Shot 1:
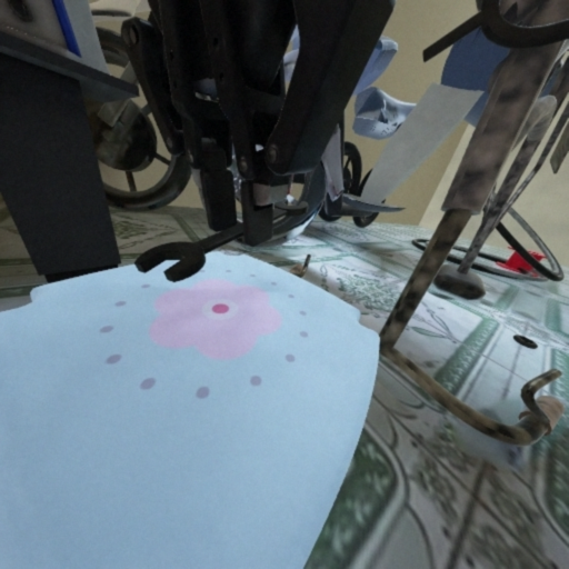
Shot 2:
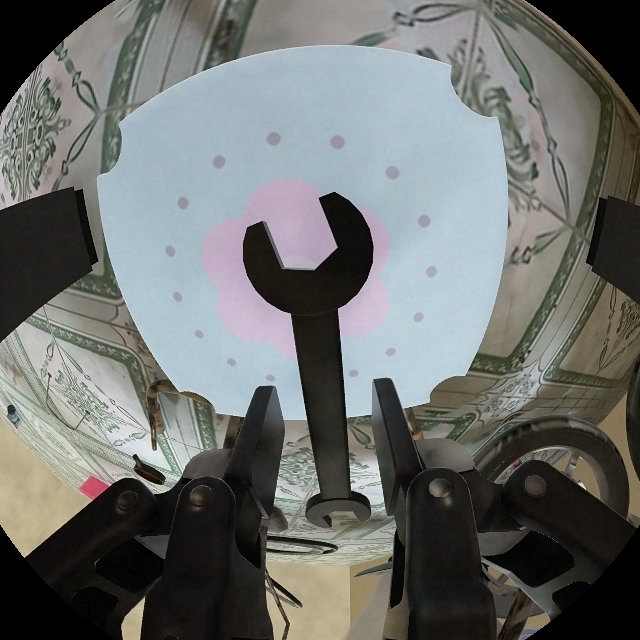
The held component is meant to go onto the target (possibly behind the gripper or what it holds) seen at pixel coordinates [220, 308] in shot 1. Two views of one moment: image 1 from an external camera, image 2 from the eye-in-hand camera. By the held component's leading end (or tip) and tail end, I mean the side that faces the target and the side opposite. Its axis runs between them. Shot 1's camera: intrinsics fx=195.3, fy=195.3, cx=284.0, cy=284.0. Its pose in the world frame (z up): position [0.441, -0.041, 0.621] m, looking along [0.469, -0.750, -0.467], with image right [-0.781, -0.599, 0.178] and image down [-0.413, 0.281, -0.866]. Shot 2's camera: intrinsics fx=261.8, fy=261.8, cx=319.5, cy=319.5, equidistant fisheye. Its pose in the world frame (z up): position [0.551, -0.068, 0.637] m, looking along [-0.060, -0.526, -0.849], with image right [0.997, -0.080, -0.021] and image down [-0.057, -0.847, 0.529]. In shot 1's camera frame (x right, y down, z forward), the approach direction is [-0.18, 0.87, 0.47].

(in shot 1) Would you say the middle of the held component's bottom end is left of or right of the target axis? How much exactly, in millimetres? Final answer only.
Right, 14 mm

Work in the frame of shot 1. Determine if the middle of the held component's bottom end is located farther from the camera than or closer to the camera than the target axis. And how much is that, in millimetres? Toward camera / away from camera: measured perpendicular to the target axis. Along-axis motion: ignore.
Farther, 29 mm

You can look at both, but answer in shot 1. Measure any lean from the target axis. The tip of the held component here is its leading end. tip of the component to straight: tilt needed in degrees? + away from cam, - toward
-9.5°

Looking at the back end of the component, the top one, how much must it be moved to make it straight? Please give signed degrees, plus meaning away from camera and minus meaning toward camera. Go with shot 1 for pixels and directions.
+9.5°

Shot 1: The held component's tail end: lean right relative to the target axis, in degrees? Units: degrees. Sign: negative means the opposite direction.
-11.6
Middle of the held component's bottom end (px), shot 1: (245, 231)
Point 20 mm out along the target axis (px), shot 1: (221, 284)
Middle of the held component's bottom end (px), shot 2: (330, 418)
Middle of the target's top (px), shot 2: (295, 281)
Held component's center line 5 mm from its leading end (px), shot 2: (330, 427)
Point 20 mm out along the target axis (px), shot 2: (290, 303)
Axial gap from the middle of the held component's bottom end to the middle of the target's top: 49 mm
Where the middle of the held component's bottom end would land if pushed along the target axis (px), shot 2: (329, 335)
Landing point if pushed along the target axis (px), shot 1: (240, 288)
